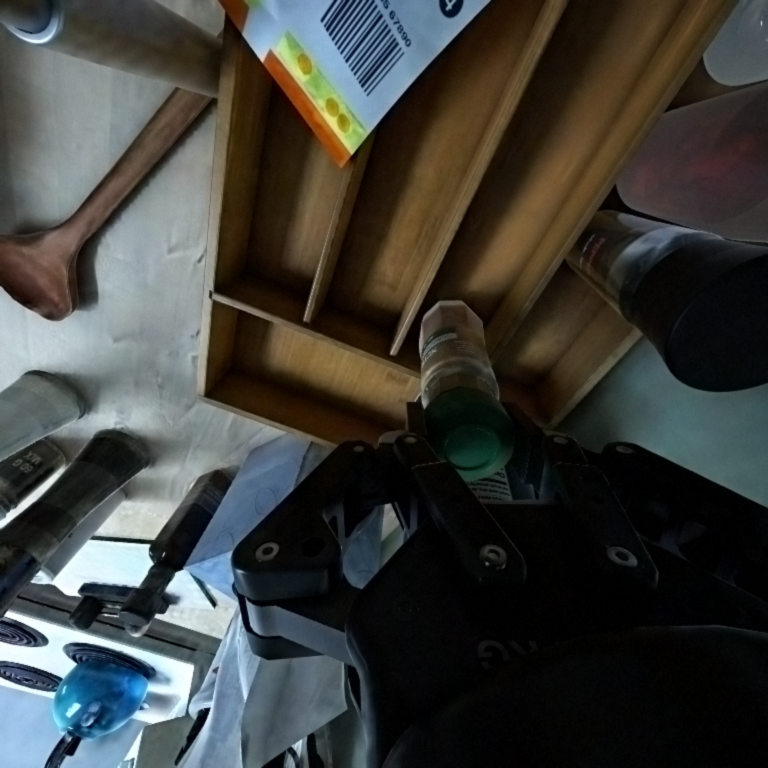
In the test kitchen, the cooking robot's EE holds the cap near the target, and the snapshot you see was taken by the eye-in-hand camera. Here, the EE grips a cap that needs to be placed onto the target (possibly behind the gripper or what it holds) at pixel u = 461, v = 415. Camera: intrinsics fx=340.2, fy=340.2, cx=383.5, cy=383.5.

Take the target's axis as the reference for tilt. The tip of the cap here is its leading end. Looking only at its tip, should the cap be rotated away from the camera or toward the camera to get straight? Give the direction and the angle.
Toward the camera, 6°
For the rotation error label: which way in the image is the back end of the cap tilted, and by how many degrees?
Right, 6°
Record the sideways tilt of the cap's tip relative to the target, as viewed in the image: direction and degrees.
Left, 6°
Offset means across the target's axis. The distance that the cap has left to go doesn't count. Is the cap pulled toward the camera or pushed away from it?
pulled
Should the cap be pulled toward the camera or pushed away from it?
pushed
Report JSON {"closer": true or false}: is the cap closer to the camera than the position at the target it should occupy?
{"closer": true}
